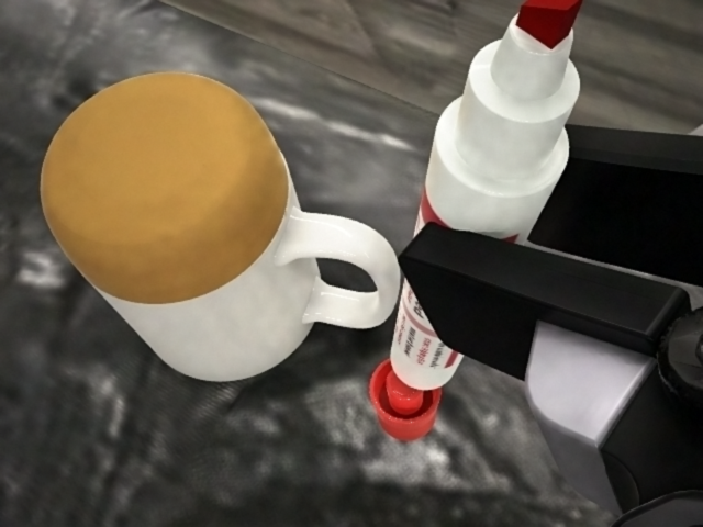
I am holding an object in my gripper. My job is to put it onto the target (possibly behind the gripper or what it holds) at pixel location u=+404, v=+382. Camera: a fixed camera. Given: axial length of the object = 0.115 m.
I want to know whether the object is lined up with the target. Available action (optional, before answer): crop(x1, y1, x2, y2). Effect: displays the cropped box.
crop(350, 270, 500, 420)
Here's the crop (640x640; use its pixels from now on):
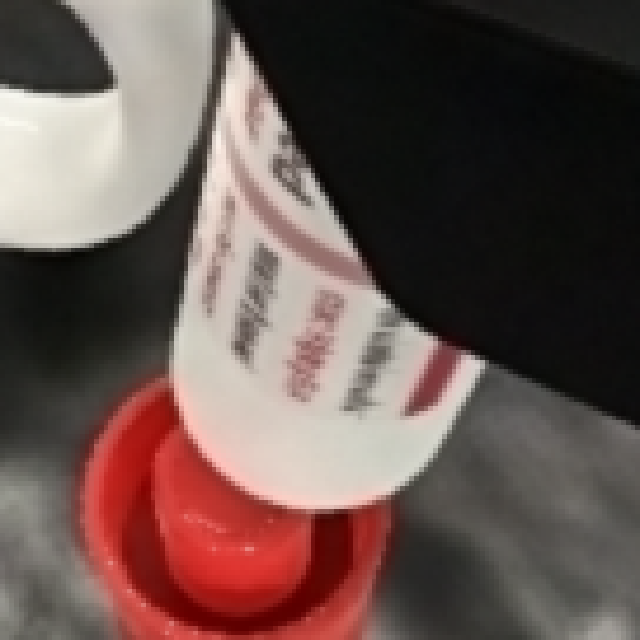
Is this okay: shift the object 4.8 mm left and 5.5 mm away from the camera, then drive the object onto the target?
No. That move goes the wrong way. Tilt the object's top 6° left and 3° away from the camera, pivoting on its lower end. Shift the object 4.8 mm left and 5.5 mm towards the camera. Then push it straight on.
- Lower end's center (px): (312, 374)
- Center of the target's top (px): (233, 477)
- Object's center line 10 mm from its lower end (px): (332, 322)
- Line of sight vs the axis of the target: 18°
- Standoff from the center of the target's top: 2.4 mm
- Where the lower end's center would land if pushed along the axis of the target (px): (312, 388)
